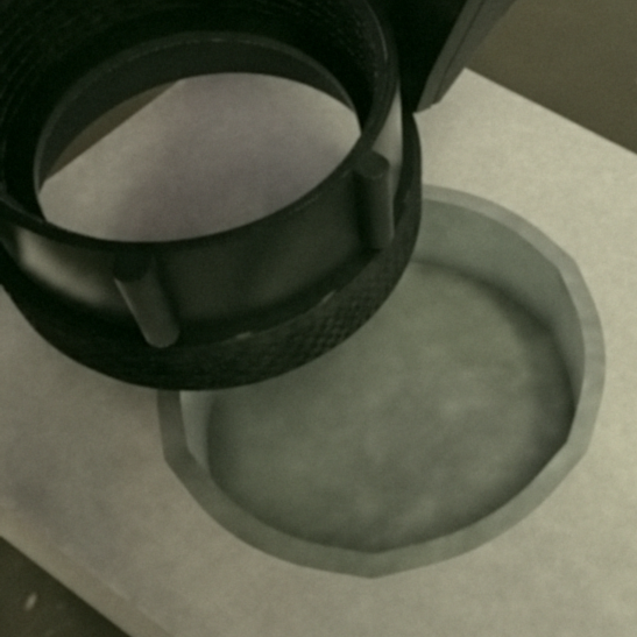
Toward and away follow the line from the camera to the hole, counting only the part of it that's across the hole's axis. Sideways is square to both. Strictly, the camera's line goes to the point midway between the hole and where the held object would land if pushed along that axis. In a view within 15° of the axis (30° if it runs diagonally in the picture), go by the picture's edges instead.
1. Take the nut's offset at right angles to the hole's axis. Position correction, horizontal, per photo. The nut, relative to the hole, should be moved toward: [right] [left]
Right
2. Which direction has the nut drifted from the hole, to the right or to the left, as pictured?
It has drifted to the left.
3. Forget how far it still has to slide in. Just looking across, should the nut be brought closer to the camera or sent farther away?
closer
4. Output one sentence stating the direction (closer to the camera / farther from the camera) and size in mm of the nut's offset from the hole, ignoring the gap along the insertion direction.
The nut is 21.0 mm farther from the camera.
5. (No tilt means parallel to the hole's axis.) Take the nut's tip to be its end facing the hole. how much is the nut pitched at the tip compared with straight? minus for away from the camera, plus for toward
-6°
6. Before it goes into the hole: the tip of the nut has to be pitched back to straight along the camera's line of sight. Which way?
Toward the lens
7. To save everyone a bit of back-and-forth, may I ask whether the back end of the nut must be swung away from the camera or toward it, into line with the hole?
Away
